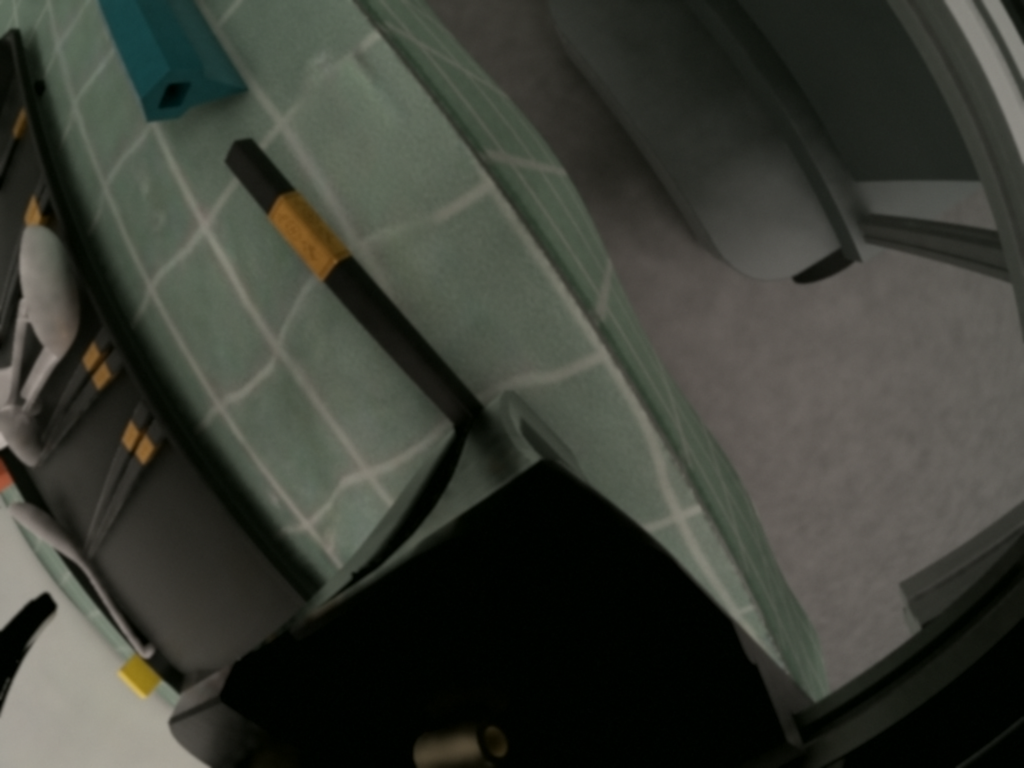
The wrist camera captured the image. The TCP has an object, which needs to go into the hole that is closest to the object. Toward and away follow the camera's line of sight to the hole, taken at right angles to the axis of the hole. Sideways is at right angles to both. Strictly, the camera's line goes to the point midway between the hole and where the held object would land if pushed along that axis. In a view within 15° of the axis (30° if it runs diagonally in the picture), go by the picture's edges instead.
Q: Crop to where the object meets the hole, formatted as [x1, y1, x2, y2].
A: [60, 0, 380, 320]
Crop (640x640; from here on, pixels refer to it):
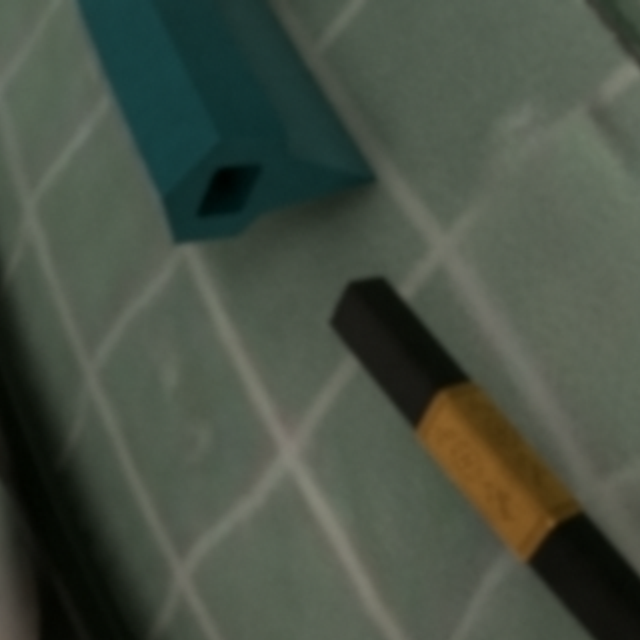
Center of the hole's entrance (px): (229, 190)
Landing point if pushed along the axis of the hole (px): (258, 132)
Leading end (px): (353, 297)
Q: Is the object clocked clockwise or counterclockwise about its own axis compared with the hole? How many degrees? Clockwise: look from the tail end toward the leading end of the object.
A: 1.3° clockwise
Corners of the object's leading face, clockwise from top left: (345, 276), (384, 270), (361, 315), (323, 323)
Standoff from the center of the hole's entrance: 29.1 mm
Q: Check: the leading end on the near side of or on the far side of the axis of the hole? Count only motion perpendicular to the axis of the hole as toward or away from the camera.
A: Near side
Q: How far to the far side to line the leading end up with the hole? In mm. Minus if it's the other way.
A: 6.6
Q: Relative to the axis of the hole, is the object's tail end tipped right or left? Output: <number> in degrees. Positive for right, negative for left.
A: 6.2
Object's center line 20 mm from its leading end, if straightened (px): (440, 437)
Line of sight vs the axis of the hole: 49.1°
